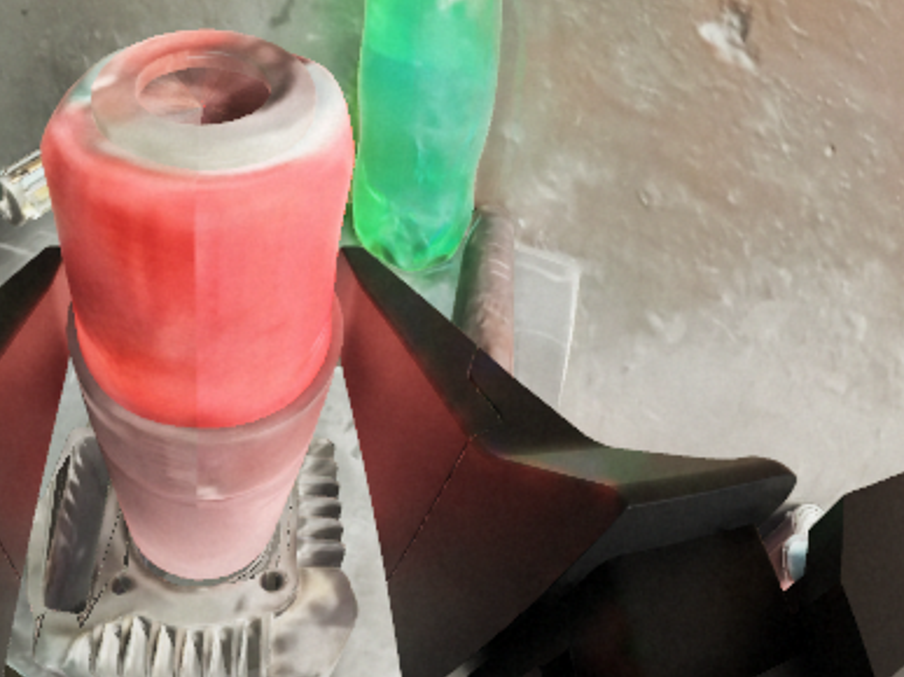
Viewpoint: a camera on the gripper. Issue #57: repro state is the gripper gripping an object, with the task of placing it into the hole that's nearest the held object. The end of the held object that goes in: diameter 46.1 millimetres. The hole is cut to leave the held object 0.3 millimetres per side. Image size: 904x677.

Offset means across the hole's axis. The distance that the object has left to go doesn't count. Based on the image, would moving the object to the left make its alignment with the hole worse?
No

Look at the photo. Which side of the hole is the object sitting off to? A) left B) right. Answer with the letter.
B

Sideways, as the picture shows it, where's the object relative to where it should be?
Too far right

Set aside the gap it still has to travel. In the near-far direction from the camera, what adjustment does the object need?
Move it farther from the camera.

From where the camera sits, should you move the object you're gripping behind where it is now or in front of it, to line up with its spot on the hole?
Behind

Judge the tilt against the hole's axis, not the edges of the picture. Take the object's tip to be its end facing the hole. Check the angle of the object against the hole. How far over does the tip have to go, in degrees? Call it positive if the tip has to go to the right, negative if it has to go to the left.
+3°

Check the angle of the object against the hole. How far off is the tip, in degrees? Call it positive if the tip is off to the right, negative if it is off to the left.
-3°

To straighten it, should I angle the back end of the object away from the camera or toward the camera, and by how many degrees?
Away from the camera, 11 degrees
